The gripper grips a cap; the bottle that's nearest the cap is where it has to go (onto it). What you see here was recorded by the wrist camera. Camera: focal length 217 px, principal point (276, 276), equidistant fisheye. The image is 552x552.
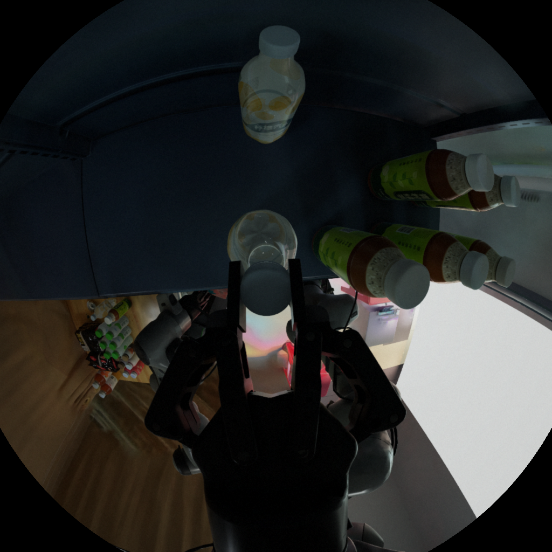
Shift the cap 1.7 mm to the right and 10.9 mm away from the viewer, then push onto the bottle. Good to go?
No. That move goes the wrong way. Swing the cap's tail end 3 degrees to the right, pivoting on its leading end. Shift the cap 1.7 mm to the right and 10.9 mm toward the viewer. Then guide it straight on.
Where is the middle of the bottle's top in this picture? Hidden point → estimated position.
(265, 262)
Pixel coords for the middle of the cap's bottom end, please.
(266, 284)
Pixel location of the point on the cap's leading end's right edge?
(290, 280)
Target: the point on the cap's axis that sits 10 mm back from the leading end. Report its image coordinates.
(266, 290)
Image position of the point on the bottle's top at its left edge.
(246, 265)
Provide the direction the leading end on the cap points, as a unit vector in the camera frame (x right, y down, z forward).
[-0.03, -0.30, 0.95]
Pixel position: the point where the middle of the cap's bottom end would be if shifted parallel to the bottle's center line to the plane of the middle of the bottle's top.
(265, 279)
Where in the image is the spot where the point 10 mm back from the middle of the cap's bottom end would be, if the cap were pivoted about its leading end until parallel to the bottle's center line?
(267, 290)
